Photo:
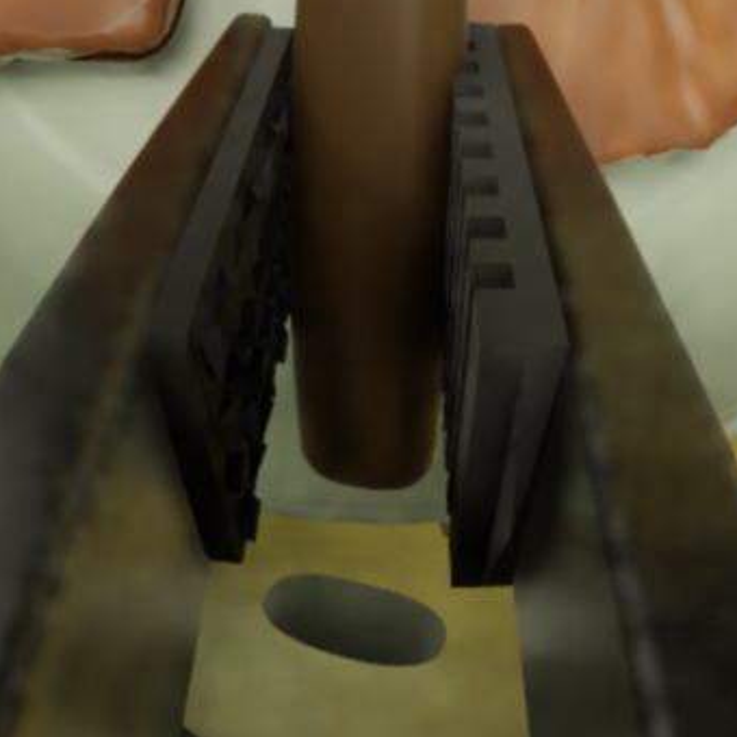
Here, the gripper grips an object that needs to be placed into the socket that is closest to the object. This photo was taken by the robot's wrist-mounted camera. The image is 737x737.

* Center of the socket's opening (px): (355, 617)
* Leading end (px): (368, 468)
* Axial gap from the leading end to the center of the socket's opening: 17 mm
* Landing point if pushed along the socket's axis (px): (335, 601)

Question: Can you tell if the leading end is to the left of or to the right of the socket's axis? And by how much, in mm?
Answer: Left, 2 mm

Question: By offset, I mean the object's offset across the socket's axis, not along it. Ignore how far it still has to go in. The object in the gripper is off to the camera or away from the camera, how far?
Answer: Away from the camera, 2 mm.

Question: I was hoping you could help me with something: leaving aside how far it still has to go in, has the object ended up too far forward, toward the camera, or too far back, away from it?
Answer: back

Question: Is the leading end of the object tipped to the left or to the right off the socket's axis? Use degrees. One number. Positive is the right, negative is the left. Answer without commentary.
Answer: 9

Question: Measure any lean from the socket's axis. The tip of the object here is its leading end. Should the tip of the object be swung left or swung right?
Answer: It should be swung left.

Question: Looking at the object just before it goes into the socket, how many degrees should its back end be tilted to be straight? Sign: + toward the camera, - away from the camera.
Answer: -21°

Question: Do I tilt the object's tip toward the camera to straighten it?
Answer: Yes.
